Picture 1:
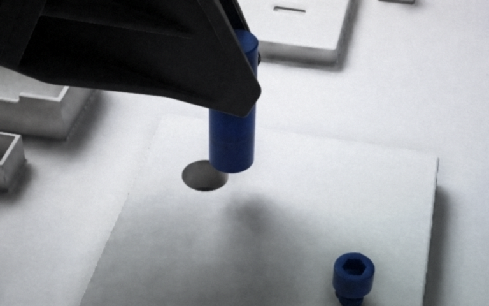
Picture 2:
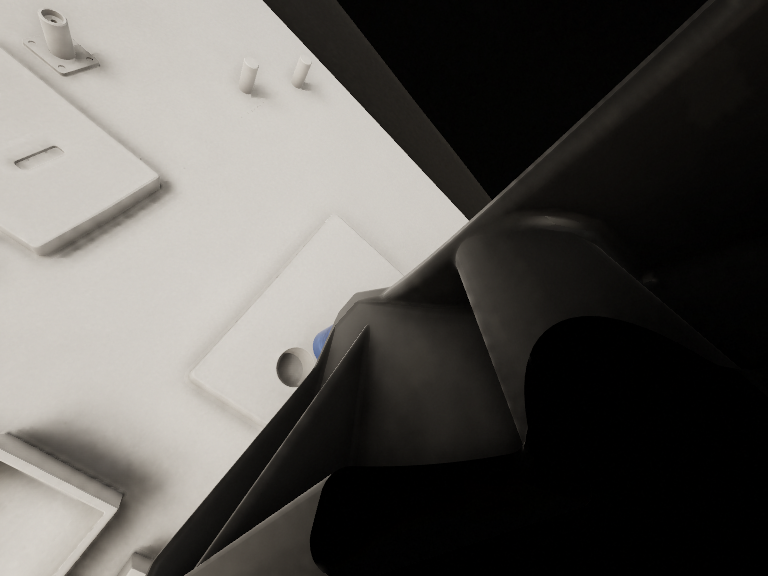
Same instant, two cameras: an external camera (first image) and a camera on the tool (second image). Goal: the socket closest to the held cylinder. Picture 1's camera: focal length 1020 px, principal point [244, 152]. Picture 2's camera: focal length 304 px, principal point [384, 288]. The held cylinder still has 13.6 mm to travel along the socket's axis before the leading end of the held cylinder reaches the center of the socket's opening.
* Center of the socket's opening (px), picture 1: [205, 175]
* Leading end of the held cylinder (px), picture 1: [231, 159]
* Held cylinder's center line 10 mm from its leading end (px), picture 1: [231, 137]
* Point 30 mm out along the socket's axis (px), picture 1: [204, 109]
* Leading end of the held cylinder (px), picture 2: [329, 348]
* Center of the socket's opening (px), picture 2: [296, 366]
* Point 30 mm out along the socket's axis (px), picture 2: [323, 356]
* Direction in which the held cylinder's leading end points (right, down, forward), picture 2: [-0.54, 0.33, 0.77]
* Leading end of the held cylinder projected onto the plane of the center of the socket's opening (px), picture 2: [317, 353]
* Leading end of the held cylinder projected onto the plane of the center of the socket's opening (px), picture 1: [231, 188]
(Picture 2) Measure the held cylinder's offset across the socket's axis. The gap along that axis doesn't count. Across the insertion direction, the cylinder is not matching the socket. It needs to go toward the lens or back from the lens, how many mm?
Toward the lens, 11.3 mm.
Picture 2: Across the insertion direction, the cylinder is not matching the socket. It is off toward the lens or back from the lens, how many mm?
Back from the lens, 11.3 mm.
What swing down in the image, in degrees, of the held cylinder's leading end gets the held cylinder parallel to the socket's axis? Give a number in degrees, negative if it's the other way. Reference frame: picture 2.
-1
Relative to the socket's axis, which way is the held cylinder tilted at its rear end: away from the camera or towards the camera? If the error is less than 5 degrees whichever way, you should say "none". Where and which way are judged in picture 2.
none
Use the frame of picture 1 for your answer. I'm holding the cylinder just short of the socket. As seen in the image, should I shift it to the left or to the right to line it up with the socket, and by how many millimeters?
To the left, 9.2 mm
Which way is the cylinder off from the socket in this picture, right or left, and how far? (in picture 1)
Right, 9.2 mm
